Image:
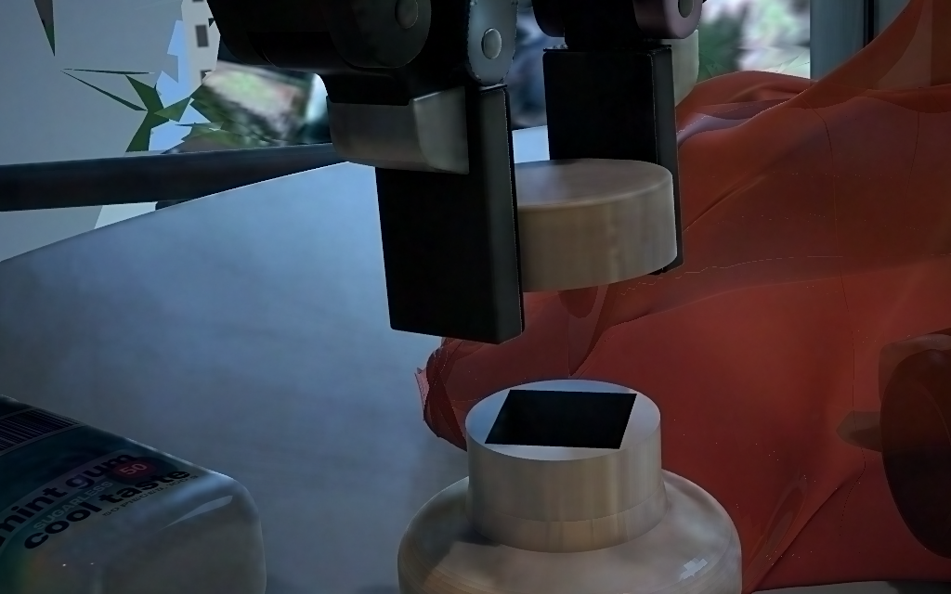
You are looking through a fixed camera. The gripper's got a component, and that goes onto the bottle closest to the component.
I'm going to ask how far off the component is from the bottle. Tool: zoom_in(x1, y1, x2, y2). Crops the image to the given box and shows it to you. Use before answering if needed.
zoom_in(420, 130, 820, 530)
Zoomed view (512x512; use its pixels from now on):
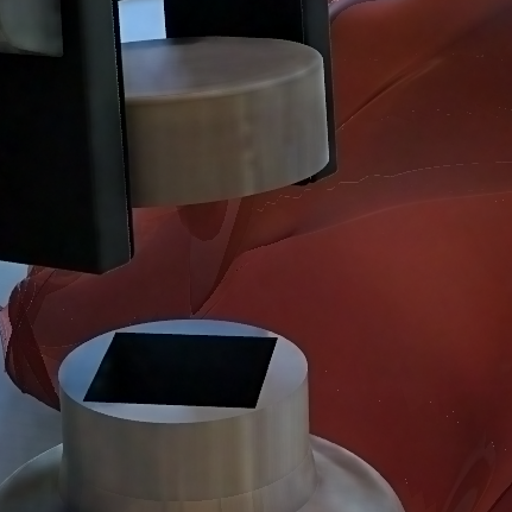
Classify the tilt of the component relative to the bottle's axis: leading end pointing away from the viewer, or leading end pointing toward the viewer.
Toward
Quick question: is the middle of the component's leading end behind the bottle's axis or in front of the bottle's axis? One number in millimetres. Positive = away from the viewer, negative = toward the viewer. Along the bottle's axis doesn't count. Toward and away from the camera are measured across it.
+7.3
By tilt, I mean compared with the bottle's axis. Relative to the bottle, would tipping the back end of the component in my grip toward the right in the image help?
Yes
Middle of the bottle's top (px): [182, 368]
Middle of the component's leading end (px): [169, 167]
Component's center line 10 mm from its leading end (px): [162, 88]
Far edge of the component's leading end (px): [168, 134]
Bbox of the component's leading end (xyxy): [10, 132, 328, 207]
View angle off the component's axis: 77°
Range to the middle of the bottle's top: 28.8 cm
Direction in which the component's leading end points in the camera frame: [0.09, 0.97, 0.24]
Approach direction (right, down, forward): [0.06, 0.94, 0.35]
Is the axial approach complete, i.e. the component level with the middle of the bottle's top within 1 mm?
No
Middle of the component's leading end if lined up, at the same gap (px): [174, 187]
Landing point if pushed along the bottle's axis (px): [177, 344]
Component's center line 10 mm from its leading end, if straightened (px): [165, 90]
